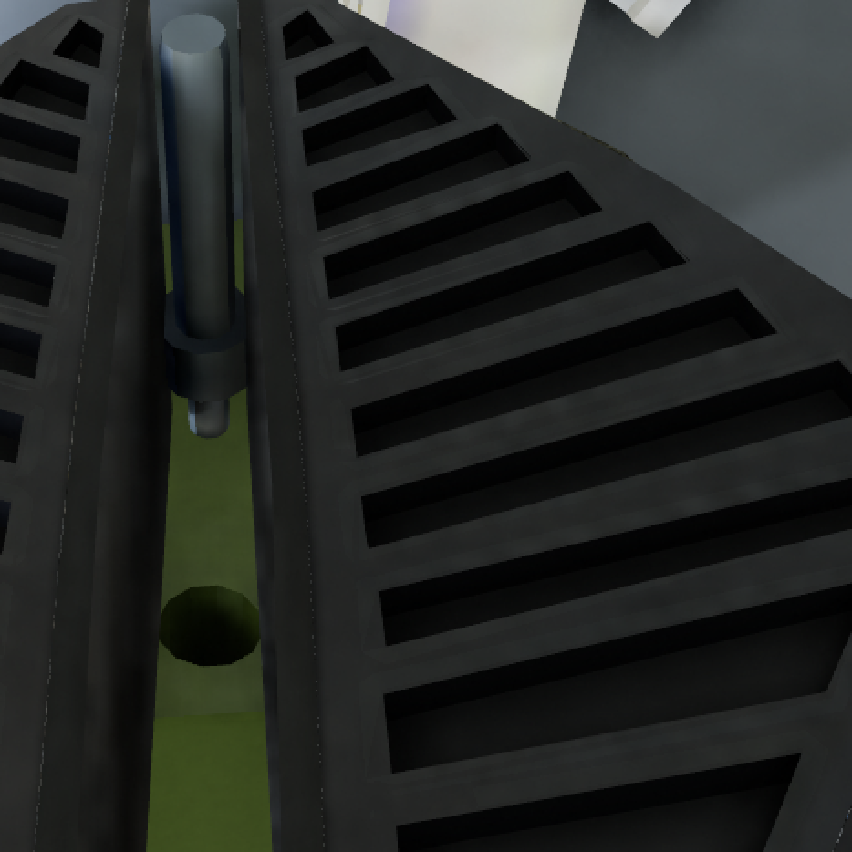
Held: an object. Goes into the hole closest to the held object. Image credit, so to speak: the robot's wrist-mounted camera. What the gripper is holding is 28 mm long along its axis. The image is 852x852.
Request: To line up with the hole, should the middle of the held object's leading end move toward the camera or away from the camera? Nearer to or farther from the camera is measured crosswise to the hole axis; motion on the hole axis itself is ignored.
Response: Away
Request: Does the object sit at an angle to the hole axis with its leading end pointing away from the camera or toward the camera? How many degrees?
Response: Away, 9 deg
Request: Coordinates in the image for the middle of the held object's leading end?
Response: [209, 421]
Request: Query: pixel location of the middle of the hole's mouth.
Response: [209, 624]
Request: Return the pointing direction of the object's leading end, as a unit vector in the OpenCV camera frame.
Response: [0.06, 0.72, 0.69]
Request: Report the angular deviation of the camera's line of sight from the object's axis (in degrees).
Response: 42 deg
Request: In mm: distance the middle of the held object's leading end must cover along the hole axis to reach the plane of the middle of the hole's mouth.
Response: 24 mm
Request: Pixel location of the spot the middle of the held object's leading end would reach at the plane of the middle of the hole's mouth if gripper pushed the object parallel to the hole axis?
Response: [208, 693]
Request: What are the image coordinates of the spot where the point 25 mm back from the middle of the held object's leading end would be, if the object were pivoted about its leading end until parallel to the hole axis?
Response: [209, 44]
